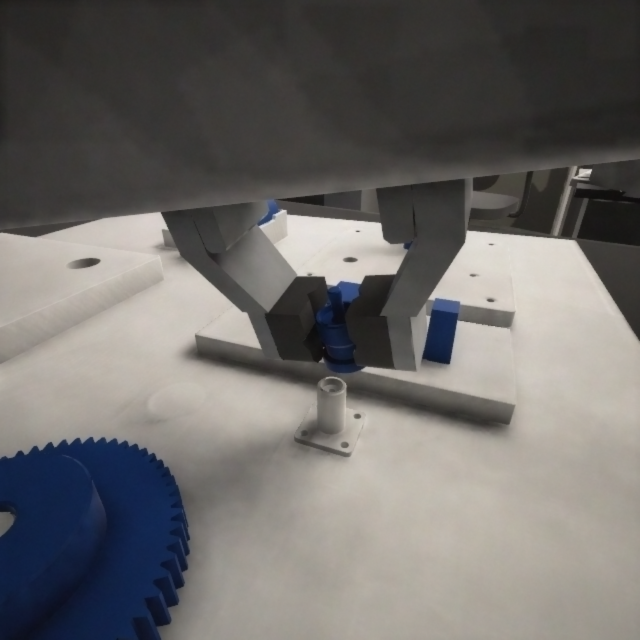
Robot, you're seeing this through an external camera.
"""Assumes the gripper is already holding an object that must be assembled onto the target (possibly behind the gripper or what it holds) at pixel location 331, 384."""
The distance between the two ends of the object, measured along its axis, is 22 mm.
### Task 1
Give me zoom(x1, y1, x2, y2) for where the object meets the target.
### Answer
zoom(280, 240, 480, 440)
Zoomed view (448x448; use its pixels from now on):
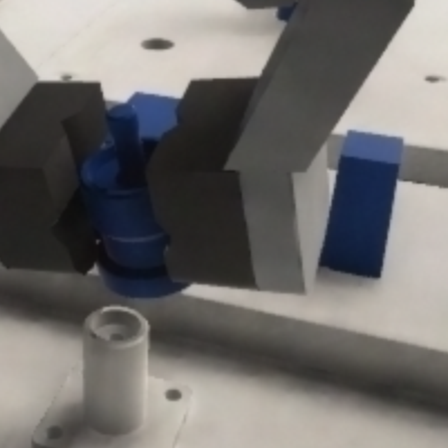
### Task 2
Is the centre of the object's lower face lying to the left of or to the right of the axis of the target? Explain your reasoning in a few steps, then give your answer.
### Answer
Bottom at (154, 263), target at (115, 324)
Gap along the axis ≈ 8.5 mm
Pushed straight on, it lands at (152, 319)
Its miss has a component of 36.3 px to the right
Scale that way ≈ 7.96 px/mm
Offset = 36.3 / 7.96 = 4.6 mm
=> right
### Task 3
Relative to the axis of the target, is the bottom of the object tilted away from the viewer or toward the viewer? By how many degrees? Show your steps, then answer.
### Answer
If it were straight, the object would be seen about 56° from end-on
It's seen about 51° from end-on
Its upper end leans 56 - 51 = 5° toward the viewer, so its bottom points away from the viewer
=> 5° away
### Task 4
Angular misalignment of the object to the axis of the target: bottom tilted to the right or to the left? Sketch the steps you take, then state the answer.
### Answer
Bottom at (154, 263)
20 mm back along its center line: (123, 123)
If it were straight, that would be at (159, 113)
The difference has a component of 36.4 px to the left
At about 9.11 px/mm, that's 36.4 / 9.11 = 4.0 mm
Its upper end leans asin(4.0 / 20) = 12° that way, so its bottom points to the right
=> right
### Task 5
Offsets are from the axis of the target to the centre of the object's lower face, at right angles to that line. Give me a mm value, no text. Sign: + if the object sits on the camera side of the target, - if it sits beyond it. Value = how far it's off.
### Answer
-1.2
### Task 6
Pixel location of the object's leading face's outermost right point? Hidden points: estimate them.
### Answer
(210, 256)
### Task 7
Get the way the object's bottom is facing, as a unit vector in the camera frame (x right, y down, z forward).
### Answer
[0.21, 0.82, 0.53]
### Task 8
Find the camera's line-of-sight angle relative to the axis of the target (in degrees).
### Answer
52
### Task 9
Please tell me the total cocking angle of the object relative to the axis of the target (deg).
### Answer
13
